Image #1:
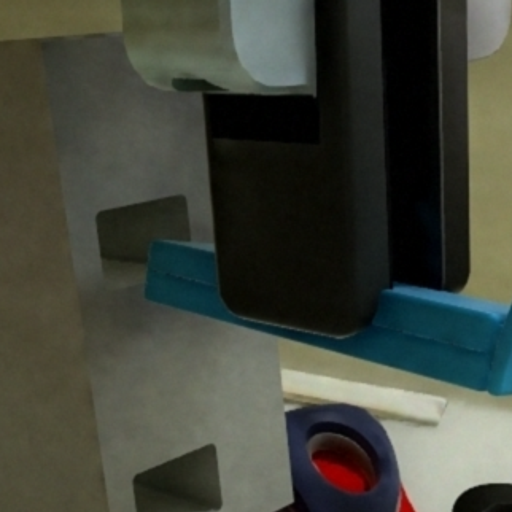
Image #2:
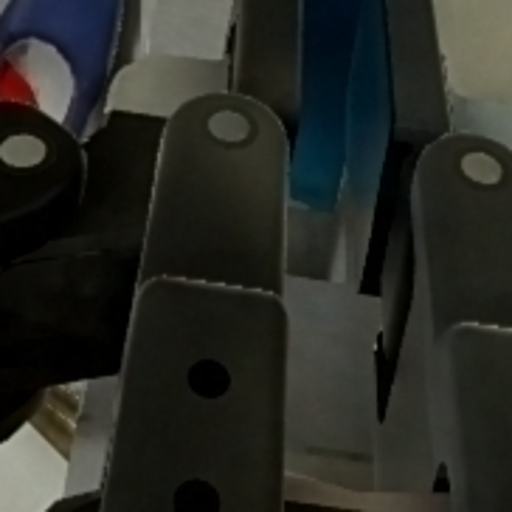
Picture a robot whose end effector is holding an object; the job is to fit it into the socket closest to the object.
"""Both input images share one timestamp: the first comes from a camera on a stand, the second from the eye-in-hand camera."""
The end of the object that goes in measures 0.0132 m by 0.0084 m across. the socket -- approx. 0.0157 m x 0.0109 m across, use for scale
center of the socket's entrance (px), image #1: (146, 241)
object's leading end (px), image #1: (182, 271)
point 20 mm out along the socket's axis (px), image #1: (247, 252)
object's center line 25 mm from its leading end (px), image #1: (318, 301)
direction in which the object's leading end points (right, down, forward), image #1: [-0.76, -0.19, 0.62]
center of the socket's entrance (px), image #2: (286, 240)
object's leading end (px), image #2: (293, 179)
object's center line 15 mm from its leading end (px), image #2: (313, 81)
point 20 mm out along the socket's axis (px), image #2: (314, 117)
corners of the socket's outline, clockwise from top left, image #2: (231, 198), (344, 215), (345, 284), (225, 265)
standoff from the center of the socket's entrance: 6 mm
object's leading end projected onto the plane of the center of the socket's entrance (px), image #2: (284, 217)
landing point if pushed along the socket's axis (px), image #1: (152, 267)

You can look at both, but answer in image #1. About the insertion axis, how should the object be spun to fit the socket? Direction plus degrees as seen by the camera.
CCW 14.1°

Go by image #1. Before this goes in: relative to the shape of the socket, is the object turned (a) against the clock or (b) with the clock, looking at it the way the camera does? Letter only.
b

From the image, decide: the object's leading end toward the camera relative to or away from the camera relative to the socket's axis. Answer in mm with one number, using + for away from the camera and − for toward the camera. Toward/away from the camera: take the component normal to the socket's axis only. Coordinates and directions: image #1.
+1

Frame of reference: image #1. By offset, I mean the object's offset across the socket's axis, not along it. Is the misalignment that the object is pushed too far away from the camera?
Yes

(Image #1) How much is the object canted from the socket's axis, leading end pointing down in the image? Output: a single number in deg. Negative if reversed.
-3.8

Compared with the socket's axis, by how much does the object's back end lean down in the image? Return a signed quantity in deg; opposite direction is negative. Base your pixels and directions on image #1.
+3.8

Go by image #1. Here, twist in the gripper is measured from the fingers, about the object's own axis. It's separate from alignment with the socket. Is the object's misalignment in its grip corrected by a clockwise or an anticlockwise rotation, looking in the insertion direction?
Anticlockwise

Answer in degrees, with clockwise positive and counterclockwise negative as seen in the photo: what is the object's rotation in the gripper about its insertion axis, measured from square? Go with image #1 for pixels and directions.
+14.1°

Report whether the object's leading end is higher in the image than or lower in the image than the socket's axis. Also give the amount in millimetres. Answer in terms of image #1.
3 mm lower

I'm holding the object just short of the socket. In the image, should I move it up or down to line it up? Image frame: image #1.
up

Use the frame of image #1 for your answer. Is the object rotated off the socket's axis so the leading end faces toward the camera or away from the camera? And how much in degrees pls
1.1° toward
